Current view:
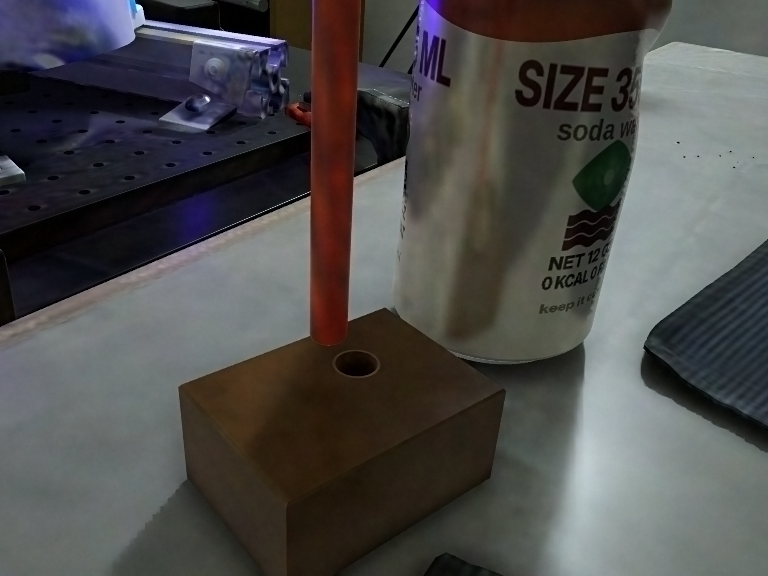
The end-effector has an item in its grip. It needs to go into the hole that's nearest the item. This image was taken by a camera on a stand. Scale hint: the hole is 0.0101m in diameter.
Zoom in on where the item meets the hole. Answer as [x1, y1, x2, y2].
[230, 220, 450, 440]
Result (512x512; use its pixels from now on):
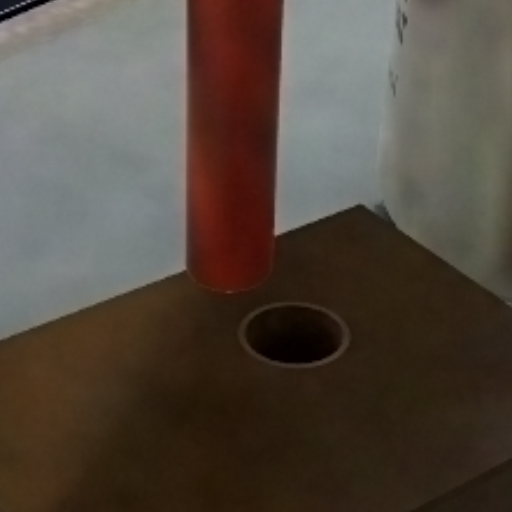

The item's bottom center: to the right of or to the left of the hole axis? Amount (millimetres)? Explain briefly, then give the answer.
Bottom at [228, 268], hole at [294, 334]
Gap along the axis ≈ 8.8 mm
Pushed straight in, it lands at [226, 341]
Its miss has a component of 67.3 px to the left
Scale that way ≈ 9.89 px/mm
Offset = 67.3 / 9.89 = 6.8 mm
Answer: Left, 6.8 mm

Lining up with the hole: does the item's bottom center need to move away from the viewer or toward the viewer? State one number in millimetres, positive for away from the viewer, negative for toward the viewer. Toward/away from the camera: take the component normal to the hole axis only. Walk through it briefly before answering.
Bottom at [228, 268], hole at [294, 334]
Gap along the axis ≈ 8.8 mm
Pushed straight in, it lands at [226, 341]
Its miss has a component of 9.5 px toward the viewer
Scale that way ≈ 5.84 px/mm
Offset = 9.5 / 5.84 = 1.6 mm
Answer: 1.6

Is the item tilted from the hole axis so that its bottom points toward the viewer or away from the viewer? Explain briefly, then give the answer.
If it were straight, the item would be seen about 56° from end-on
It's seen about 55° from end-on
Its back end leans 56 - 55 = 1° toward the viewer, so its bottom points away from the viewer
Answer: Away
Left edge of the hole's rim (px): [244, 332]
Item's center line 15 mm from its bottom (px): [232, 136]
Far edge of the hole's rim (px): [294, 305]
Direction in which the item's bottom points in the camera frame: [-0.06, 0.85, 0.52]
